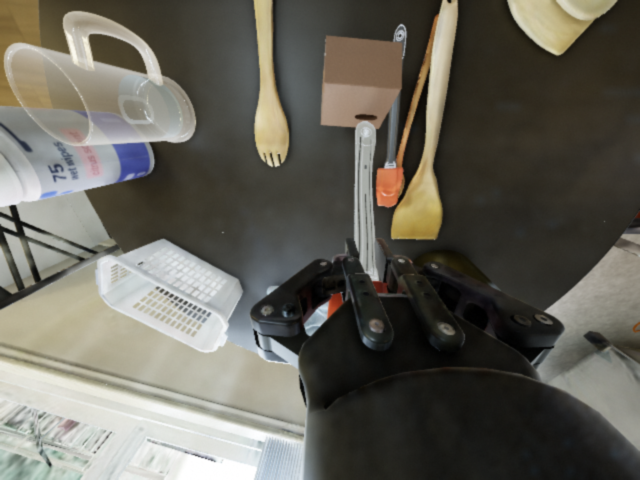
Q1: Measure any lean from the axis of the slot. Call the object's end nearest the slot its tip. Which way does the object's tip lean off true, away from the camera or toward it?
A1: Away

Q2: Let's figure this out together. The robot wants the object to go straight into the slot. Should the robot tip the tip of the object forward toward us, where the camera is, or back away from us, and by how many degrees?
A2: Forward toward us, 14 degrees.
